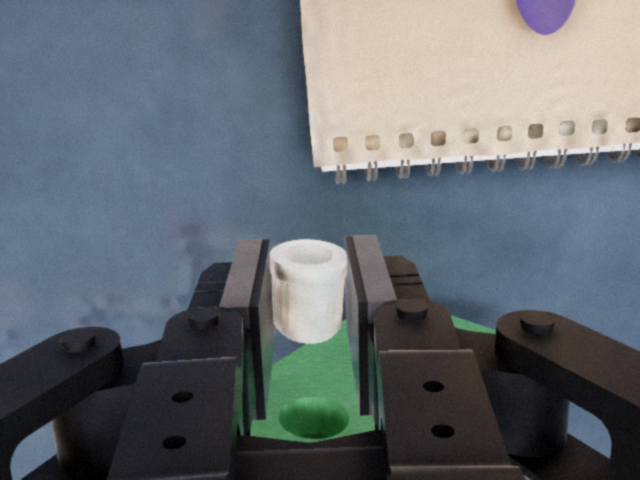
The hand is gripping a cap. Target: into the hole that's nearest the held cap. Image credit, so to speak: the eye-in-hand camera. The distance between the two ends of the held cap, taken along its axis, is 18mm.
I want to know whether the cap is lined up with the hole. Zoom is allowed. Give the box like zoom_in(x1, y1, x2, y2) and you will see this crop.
zoom_in(180, 160, 490, 470)
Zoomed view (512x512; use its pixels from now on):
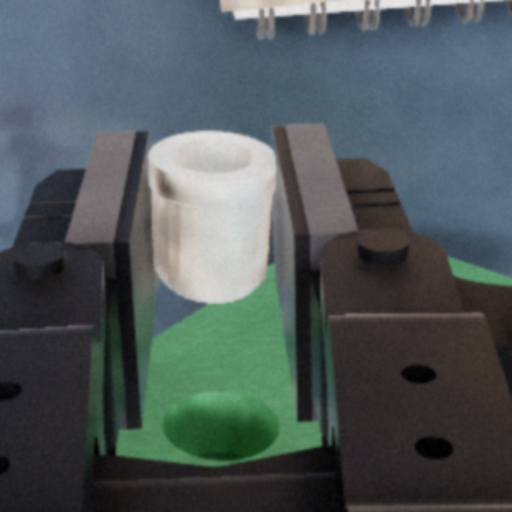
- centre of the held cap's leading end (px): (210, 281)
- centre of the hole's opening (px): (220, 424)
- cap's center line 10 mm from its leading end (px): (212, 211)
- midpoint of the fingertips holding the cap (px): (214, 219)
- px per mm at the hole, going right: 7.2
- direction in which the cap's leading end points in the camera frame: [-0.03, 0.93, 0.38]
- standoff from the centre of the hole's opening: 23.8 mm
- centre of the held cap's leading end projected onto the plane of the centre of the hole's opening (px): (208, 435)
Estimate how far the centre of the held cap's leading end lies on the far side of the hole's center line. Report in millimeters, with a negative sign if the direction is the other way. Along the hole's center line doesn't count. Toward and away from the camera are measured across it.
-2.4
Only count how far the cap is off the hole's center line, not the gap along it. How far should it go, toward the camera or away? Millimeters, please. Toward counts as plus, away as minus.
-2.4 mm
